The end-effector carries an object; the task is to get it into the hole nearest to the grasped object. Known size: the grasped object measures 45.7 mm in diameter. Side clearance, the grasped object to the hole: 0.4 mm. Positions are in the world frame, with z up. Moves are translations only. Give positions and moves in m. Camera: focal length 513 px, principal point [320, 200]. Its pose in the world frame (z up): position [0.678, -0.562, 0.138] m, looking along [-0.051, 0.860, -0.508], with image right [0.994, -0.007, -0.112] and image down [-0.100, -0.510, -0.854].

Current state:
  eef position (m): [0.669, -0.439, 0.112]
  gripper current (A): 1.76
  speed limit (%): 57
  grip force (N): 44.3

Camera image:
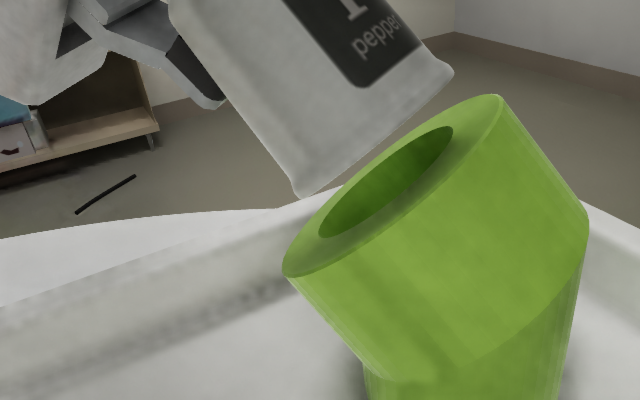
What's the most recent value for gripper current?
1.76 A
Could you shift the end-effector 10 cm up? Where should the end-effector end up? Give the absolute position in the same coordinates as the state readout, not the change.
[0.669, -0.439, 0.212]
